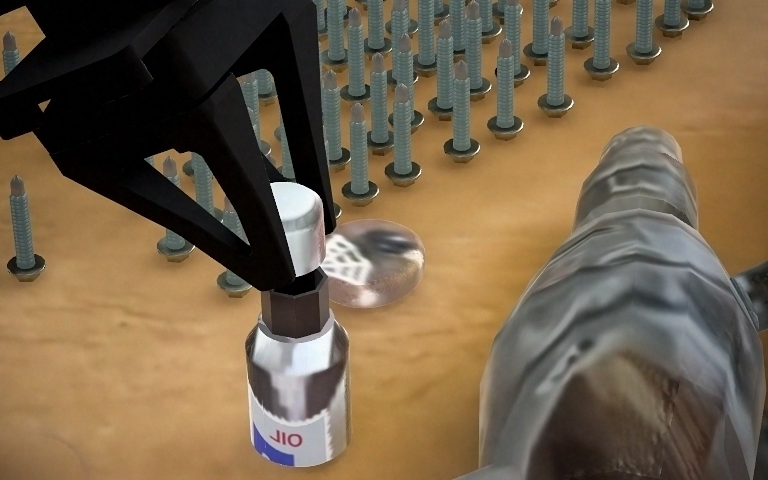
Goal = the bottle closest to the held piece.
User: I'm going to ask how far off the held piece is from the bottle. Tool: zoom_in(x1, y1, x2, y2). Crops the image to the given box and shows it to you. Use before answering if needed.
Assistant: zoom_in(180, 180, 340, 340)
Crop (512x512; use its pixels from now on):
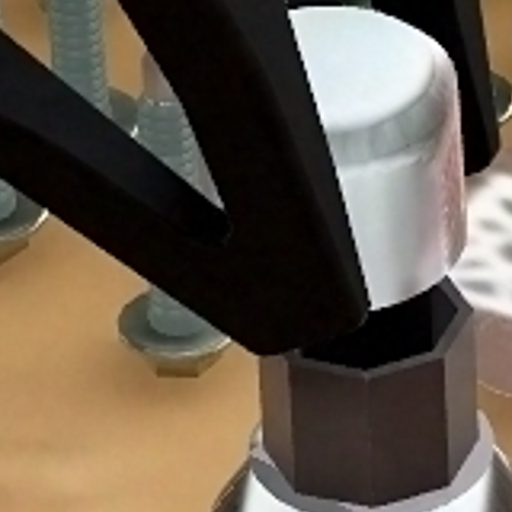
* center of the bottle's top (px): (364, 314)
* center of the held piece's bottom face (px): (332, 237)
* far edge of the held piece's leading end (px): (329, 157)
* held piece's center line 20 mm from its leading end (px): (324, 73)
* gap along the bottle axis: 9.8 mm
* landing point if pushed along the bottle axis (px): (337, 316)
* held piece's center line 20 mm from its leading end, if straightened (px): (324, 72)
